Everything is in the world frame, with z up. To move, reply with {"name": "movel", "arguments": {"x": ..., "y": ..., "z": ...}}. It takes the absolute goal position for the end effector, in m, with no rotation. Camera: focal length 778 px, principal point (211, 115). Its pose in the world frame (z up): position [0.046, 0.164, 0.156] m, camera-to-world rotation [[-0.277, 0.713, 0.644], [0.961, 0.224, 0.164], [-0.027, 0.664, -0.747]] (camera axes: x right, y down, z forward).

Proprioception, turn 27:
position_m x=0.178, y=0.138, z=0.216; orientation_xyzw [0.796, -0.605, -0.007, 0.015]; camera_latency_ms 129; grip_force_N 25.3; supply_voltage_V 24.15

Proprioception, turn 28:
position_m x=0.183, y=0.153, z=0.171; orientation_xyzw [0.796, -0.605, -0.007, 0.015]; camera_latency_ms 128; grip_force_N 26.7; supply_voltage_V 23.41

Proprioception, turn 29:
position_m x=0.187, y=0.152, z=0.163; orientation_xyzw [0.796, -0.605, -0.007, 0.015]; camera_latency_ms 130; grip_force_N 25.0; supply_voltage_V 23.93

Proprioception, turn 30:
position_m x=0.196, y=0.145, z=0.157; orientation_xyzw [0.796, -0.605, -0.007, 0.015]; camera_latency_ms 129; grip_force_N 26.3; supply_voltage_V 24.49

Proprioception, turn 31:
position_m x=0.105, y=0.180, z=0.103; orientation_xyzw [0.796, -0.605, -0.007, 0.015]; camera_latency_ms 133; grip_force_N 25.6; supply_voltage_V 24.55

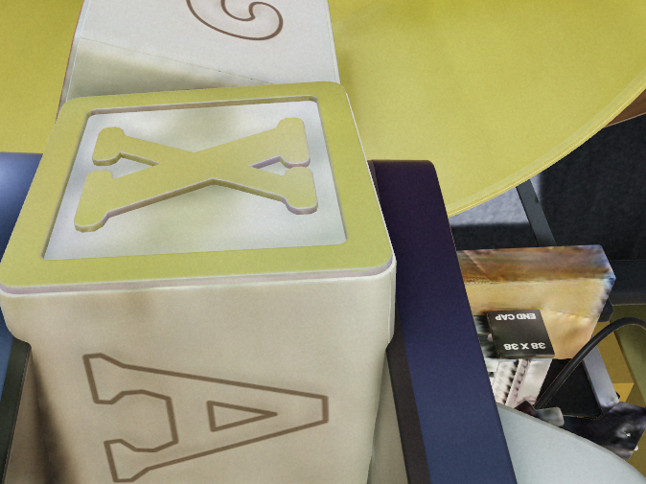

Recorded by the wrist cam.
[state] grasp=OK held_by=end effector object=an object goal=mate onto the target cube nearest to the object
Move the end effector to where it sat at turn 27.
{"name": "movel", "arguments": {"x": 0.178, "y": 0.138, "z": 0.216}}
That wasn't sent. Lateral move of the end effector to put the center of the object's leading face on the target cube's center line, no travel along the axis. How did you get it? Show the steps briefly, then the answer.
Now at x=0.105, y=0.180, z=0.103
Move by x=0.001, y=-0.004, z=0.000
x: 0.105 + 0.001 = 0.106
y: 0.180 - 0.004 = 0.176
z: 0.103 + 0.000 = 0.103
So: {"name": "movel", "arguments": {"x": 0.106, "y": 0.176, "z": 0.103}}
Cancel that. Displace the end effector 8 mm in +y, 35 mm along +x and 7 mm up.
{"name": "movel", "arguments": {"x": 0.140, "y": 0.188, "z": 0.110}}
